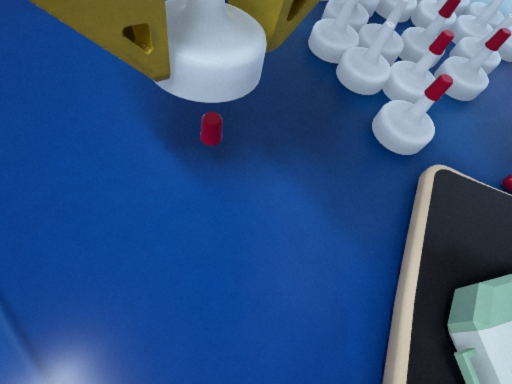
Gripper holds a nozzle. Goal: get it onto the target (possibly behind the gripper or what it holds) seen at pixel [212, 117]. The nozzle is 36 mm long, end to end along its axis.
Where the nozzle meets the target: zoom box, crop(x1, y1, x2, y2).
crop(120, 0, 300, 180)
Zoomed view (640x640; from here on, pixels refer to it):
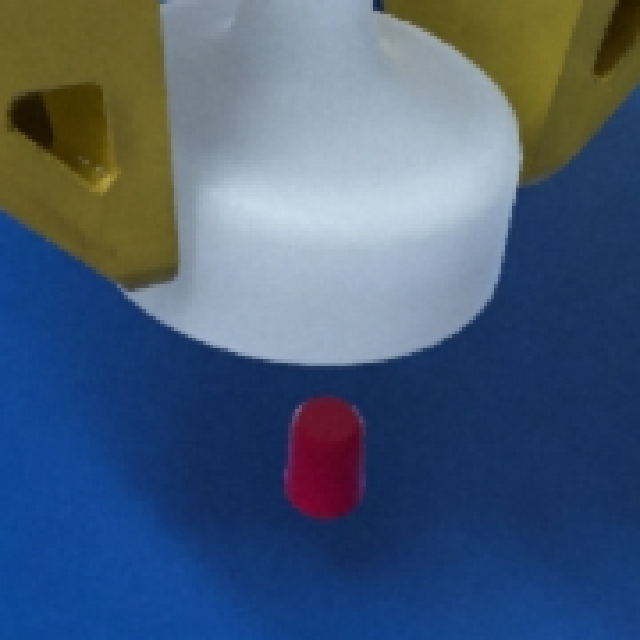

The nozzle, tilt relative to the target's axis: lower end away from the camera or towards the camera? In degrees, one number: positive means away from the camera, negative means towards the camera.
-6

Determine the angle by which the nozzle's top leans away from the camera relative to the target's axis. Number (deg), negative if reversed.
6

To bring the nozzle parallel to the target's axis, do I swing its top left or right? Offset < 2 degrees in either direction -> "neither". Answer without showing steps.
neither

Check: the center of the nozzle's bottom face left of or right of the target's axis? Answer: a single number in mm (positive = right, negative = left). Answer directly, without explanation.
-2.9

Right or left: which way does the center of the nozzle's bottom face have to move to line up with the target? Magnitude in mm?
Right, 2.9 mm

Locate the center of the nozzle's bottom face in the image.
(302, 234)

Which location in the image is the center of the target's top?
(328, 419)

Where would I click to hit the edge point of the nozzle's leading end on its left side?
(92, 210)

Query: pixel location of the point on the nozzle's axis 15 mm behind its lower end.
(307, 34)

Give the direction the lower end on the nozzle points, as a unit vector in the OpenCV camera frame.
[-0.17, 0.56, 0.81]

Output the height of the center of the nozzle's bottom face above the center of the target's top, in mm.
20.8 mm

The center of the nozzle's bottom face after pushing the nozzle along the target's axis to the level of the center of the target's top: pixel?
(298, 415)
